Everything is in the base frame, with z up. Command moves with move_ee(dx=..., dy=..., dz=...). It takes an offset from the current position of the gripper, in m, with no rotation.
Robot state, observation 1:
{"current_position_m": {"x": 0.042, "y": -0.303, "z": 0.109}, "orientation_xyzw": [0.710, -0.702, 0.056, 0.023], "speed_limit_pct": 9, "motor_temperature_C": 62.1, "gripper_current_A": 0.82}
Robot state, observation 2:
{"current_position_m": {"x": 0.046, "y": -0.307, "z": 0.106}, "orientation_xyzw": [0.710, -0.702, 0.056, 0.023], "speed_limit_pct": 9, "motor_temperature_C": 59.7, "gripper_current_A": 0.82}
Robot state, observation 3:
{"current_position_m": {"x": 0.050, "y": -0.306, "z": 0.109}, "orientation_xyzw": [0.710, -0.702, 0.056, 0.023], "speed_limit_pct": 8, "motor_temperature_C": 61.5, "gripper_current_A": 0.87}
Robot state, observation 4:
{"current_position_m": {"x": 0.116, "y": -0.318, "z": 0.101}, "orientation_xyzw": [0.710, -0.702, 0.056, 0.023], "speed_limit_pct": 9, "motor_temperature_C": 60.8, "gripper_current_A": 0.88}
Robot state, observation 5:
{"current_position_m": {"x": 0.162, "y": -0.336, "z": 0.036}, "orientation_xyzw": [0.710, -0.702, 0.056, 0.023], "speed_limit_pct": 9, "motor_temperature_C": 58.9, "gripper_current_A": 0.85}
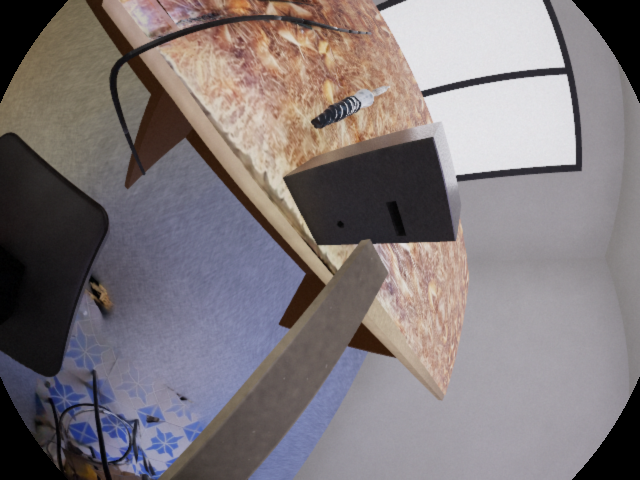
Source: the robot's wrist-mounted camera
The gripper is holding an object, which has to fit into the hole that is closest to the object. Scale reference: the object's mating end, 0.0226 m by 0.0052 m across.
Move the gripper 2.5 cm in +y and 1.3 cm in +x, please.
move_ee(dx=0.013, dy=0.025, dz=0.000)
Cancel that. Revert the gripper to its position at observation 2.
move_ee(dx=-0.116, dy=0.029, dz=0.070)
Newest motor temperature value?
58.9 C
